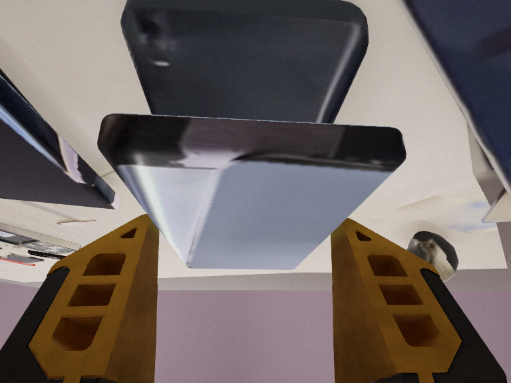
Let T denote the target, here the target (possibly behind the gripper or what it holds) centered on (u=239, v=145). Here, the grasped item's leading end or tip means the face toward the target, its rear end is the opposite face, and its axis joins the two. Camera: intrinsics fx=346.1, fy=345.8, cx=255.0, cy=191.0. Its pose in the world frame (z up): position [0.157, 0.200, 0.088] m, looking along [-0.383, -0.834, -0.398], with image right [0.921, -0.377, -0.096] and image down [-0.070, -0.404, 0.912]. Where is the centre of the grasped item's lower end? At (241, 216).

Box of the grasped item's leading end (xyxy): [115, 109, 399, 255]
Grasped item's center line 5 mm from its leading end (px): (241, 228)
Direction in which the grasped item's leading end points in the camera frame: [-0.01, -0.92, 0.40]
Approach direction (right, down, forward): [0.10, -0.91, 0.40]
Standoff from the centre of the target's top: 32.2 mm
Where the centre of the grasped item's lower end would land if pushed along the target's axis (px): (250, 147)
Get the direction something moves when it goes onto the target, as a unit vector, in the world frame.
[0.00, 0.00, -1.00]
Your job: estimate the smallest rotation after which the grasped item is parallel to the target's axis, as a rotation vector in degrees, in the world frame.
[-2, -6, 0]
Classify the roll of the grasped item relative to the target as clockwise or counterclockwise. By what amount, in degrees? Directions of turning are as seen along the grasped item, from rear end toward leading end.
Clockwise, 2°
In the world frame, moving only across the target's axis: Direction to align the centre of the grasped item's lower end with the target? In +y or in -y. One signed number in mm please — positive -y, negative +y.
-2.2
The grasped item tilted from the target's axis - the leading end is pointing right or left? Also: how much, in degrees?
Left, 6°
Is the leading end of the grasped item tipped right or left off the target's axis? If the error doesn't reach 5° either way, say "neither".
Left
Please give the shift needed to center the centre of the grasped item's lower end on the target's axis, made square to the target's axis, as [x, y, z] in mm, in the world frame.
[-4.3, 2.2, 0.0]
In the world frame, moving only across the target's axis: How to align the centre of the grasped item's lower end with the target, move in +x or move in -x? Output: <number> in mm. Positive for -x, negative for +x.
4.3
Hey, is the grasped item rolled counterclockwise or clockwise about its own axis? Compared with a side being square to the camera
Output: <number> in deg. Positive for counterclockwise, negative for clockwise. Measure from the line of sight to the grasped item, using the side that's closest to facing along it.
-3
